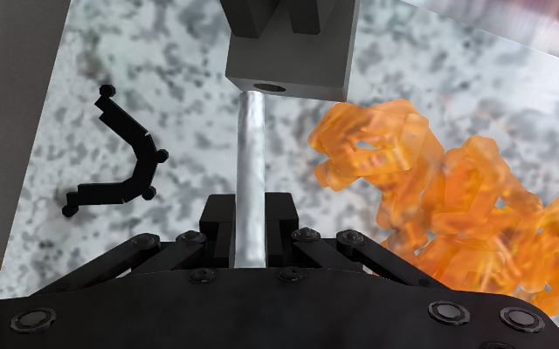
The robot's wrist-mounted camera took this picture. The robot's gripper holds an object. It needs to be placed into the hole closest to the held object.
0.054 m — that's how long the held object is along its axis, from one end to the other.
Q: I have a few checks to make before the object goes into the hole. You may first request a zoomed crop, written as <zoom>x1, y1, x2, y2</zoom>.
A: <zoom>180, 50, 350, 220</zoom>
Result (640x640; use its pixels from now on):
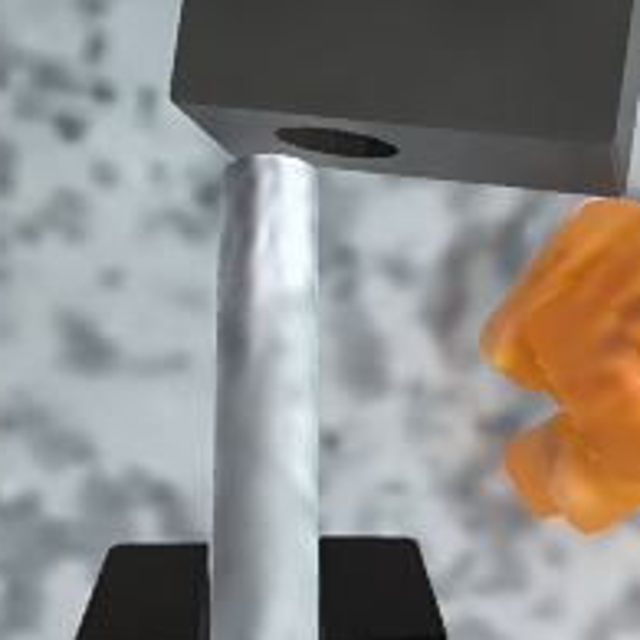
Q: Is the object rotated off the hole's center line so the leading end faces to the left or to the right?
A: Left
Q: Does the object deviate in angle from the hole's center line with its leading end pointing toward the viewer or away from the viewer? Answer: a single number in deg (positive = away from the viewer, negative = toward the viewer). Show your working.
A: If it were straight, the object would be seen about 80° from end-on
It's seen about 63° from end-on
Its tail end leans 80 - 63 = 17° toward the viewer, so its leading end points away from the viewer
Answer: 17
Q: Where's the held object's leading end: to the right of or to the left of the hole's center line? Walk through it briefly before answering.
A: Leading end at (269, 176), hole at (336, 143)
Gap along the axis ≈ 3.5 mm
Pushed straight in, it lands at (275, 134)
Its miss has a component of 61.7 px to the left
Scale that way ≈ 12.36 px/mm
Offset = 61.7 / 12.36 = 5.0 mm
Answer: Left
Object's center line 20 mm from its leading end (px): (266, 409)
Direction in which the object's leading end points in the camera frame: [-0.01, -0.95, 0.30]
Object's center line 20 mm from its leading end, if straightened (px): (234, 420)
